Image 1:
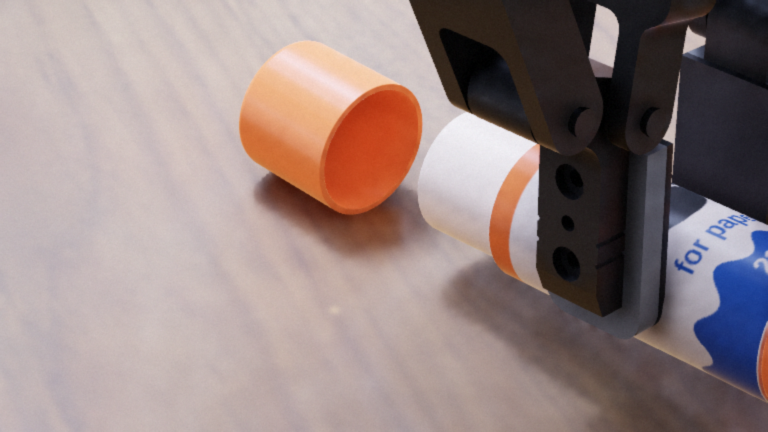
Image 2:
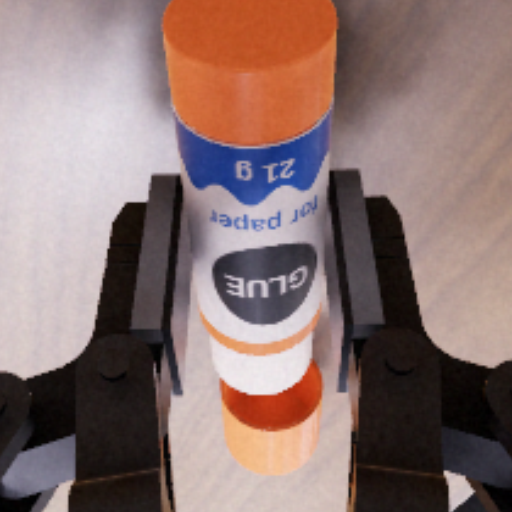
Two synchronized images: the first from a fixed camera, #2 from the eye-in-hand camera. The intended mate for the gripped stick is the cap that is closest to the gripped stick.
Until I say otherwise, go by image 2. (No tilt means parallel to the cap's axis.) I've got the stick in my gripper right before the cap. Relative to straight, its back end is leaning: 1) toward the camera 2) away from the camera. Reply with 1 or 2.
1
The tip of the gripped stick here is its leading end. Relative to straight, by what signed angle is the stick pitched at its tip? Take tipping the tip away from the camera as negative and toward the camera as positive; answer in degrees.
-3°
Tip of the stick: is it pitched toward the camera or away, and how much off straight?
Away, 3°
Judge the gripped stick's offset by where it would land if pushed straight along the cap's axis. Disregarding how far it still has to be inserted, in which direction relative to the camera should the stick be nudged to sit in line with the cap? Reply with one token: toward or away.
away
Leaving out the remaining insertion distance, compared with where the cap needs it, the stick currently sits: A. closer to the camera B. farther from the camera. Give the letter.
A
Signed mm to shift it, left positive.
-2.4 mm
